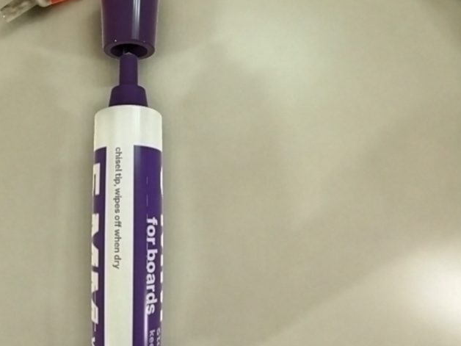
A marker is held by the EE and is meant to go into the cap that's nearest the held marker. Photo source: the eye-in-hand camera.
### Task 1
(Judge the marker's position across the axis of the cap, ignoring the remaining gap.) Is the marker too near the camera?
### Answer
Yes
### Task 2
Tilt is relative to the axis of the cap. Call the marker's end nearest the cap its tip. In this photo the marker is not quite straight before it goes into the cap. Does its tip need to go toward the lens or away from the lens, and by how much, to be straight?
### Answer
Toward the lens, 6.5°
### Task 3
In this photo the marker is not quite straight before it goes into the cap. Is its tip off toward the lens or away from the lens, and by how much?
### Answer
Away from the lens, 6.5°
